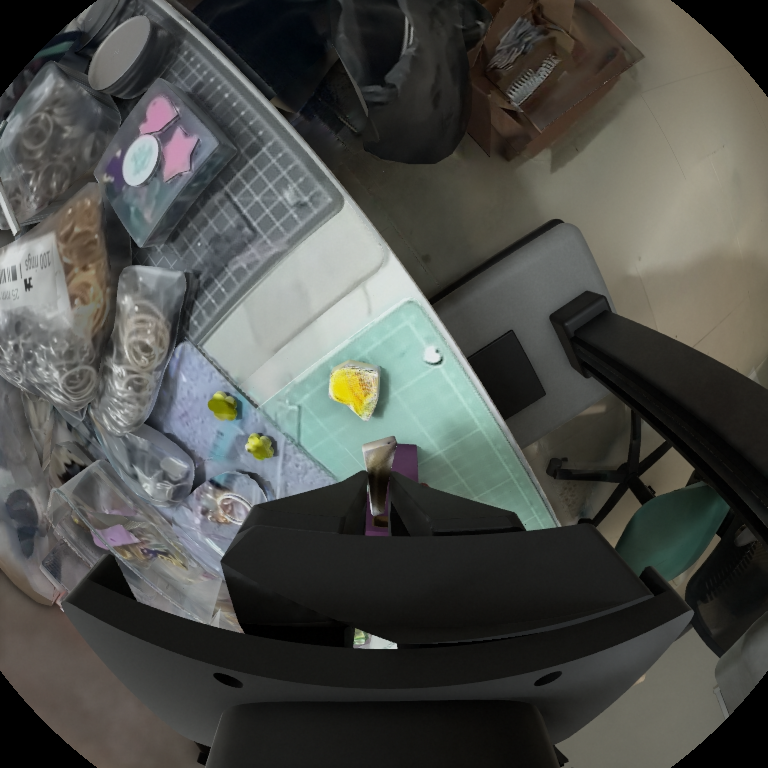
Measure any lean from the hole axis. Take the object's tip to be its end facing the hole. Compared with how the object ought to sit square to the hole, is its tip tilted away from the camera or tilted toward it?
Away from the camera

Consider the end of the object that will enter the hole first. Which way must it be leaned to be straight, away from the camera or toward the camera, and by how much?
Toward the camera, 7.1°

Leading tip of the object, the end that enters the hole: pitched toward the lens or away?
Away

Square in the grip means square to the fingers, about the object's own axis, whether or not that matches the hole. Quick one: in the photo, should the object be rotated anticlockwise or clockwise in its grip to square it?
It should be rotated clockwise in its grip.

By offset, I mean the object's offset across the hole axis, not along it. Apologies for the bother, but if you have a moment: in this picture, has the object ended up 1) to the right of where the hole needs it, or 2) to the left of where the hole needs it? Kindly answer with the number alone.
2

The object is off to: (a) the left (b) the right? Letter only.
a

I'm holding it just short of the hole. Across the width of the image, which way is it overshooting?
To the left.

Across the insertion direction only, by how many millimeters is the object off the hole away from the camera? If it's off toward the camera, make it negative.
+2 mm

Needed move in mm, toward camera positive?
2 mm

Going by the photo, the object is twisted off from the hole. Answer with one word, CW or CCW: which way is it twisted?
CCW
